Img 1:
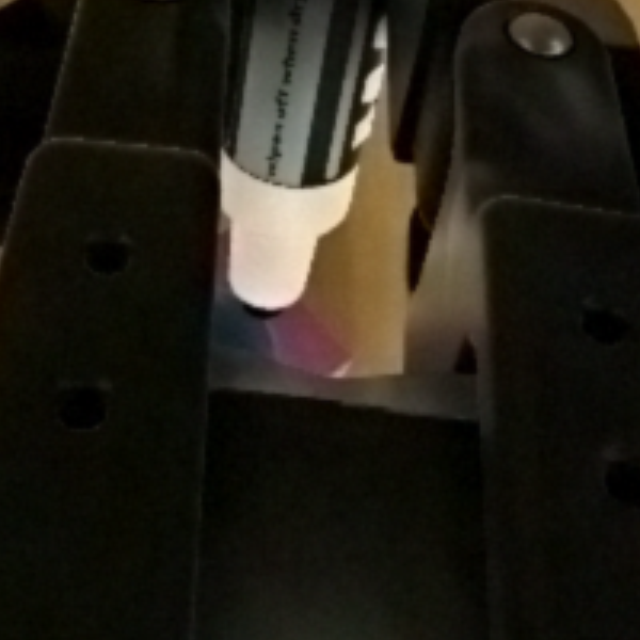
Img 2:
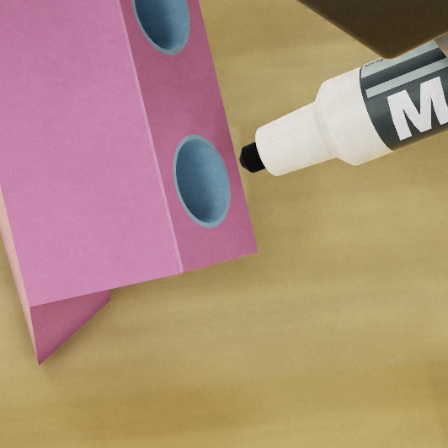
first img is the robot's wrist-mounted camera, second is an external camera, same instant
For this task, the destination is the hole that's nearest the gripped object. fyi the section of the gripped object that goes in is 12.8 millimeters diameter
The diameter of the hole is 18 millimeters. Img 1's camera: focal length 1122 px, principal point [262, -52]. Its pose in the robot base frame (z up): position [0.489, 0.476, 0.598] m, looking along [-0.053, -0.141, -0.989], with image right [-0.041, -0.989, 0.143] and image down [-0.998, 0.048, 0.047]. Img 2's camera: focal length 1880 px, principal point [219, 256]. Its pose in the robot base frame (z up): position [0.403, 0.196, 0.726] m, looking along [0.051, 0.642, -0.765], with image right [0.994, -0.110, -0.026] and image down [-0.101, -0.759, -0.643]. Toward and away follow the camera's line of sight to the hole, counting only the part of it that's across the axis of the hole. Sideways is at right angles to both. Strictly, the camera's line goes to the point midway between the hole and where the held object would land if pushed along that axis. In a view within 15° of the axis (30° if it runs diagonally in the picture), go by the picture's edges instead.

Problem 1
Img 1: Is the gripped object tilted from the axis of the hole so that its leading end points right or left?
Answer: Right
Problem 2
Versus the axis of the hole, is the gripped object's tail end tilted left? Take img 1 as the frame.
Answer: Yes
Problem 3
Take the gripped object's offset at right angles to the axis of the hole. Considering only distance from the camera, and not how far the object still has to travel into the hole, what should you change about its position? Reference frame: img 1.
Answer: Move it farther from the camera
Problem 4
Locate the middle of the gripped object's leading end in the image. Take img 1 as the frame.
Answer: [261, 309]
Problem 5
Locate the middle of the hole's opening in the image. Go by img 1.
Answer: [217, 340]
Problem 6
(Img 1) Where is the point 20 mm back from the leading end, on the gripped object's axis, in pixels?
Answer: [279, 204]
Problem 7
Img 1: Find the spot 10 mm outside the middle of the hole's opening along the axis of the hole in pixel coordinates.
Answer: [240, 299]
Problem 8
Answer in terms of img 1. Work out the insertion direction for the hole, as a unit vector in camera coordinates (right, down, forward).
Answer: [-0.35, 0.78, 0.52]
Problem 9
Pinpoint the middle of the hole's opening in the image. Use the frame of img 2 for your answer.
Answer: [202, 180]
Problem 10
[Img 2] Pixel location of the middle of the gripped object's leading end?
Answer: [242, 162]
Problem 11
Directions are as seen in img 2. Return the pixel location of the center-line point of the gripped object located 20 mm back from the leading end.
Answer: [329, 127]
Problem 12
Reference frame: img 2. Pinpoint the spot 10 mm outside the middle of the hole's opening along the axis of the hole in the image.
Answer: [240, 171]
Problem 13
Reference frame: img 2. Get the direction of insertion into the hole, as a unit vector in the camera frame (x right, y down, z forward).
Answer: [-0.80, 0.18, 0.57]
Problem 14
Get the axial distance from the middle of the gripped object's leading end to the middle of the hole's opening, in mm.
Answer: 13.5
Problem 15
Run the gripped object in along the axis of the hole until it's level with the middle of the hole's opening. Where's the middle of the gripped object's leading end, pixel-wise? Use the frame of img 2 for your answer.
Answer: [189, 175]
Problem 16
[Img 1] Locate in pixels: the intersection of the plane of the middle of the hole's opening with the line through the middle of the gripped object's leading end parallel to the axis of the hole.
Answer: [228, 365]
